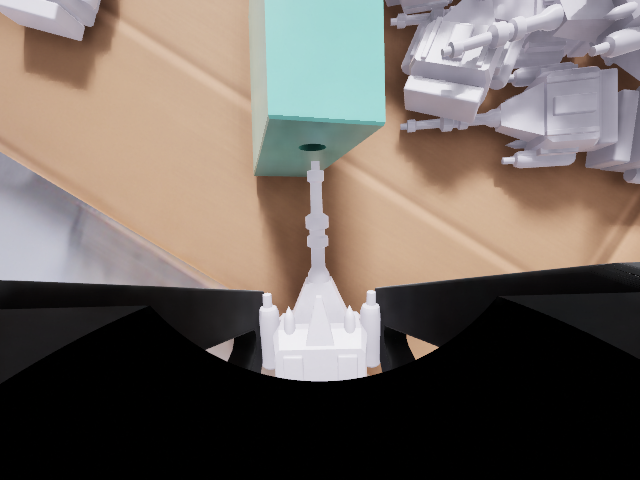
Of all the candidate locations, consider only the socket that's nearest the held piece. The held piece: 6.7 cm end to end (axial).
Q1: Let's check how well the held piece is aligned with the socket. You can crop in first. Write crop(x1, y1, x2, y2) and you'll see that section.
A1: crop(240, 130, 410, 300)
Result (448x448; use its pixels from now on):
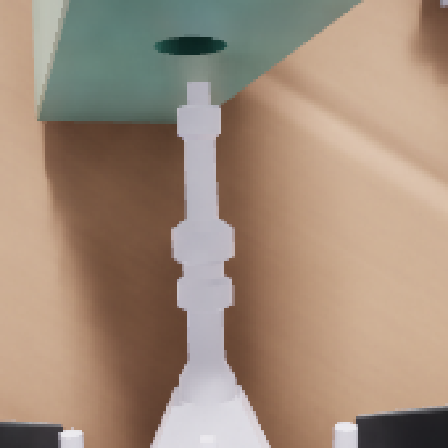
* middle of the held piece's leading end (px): (197, 82)
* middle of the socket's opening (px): (190, 46)
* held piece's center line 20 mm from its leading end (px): (204, 280)
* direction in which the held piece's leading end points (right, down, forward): [-0.03, -0.98, -0.22]
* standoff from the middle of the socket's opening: 2.0 mm
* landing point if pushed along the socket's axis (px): (197, 61)
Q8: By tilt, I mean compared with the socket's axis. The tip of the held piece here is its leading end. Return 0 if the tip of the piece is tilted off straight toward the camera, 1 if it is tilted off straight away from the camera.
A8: 0
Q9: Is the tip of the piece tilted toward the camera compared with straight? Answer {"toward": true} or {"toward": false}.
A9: {"toward": true}
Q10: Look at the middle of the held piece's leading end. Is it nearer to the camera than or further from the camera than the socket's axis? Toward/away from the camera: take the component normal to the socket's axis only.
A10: further
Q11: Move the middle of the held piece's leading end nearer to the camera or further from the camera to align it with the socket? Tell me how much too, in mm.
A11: 5.7 mm nearer
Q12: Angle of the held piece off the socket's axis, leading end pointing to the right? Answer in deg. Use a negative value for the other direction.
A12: 0
